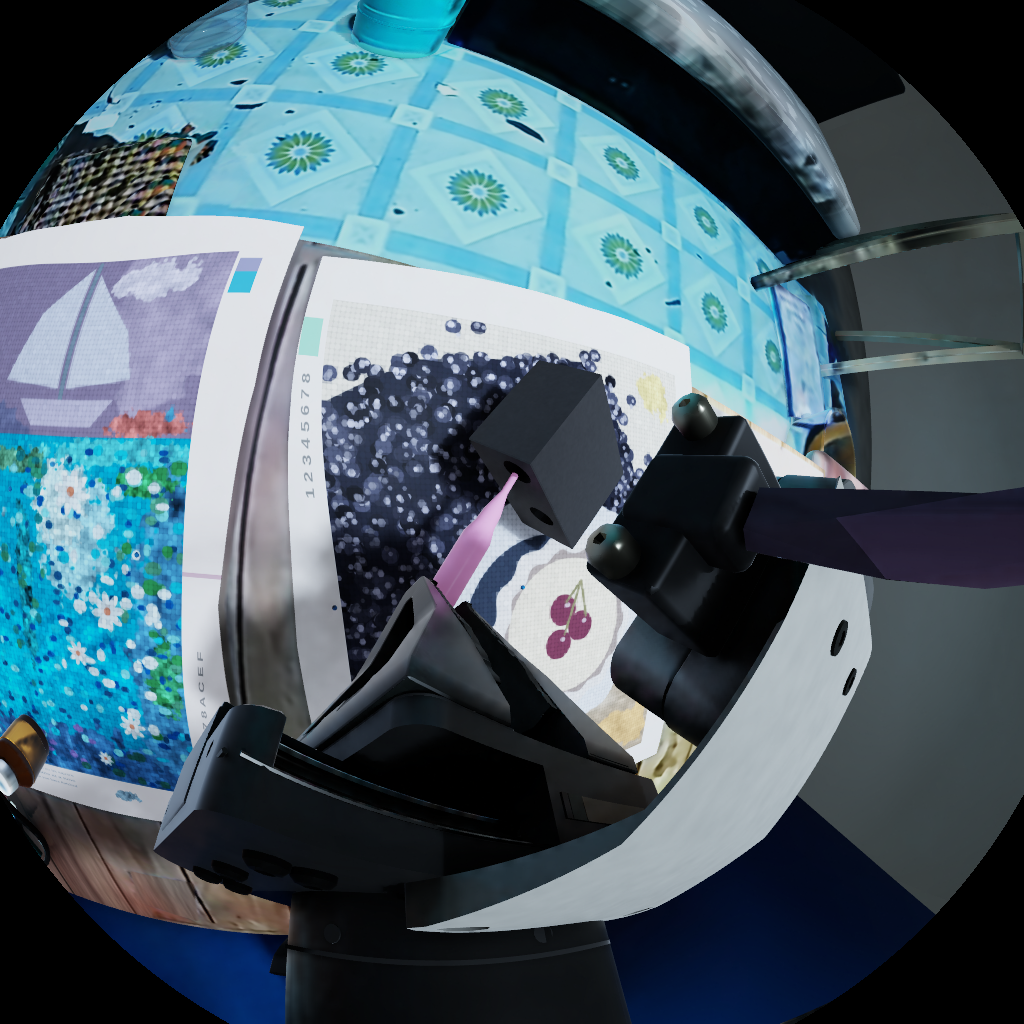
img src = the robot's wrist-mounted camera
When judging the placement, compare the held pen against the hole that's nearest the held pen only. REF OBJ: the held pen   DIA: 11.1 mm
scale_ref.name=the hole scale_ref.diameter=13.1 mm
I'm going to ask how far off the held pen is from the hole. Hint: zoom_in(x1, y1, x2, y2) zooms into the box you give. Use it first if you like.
zoom_in(450, 440, 590, 580)
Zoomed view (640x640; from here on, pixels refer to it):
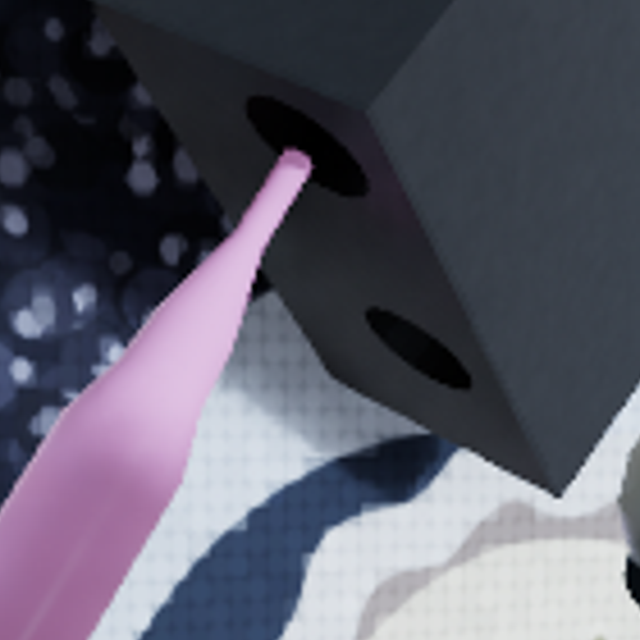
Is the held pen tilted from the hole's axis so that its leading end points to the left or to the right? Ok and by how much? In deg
Left, 6°
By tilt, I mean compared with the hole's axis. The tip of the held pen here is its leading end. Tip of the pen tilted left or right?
Left
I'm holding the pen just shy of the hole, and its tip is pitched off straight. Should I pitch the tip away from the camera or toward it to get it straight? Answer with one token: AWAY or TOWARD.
TOWARD
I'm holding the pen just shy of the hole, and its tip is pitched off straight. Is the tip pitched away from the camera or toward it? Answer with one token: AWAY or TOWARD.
AWAY
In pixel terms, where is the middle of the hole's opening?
(306, 147)
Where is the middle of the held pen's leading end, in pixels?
(298, 159)
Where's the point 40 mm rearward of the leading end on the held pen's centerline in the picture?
(58, 554)
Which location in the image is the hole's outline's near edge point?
(322, 126)
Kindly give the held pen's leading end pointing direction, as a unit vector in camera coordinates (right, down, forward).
[0.47, -0.80, 0.37]
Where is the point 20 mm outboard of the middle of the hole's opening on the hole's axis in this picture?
(164, 327)
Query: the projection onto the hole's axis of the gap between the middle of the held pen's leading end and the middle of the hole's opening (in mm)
1.3 mm
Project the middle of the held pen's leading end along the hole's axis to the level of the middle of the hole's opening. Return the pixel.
(307, 148)
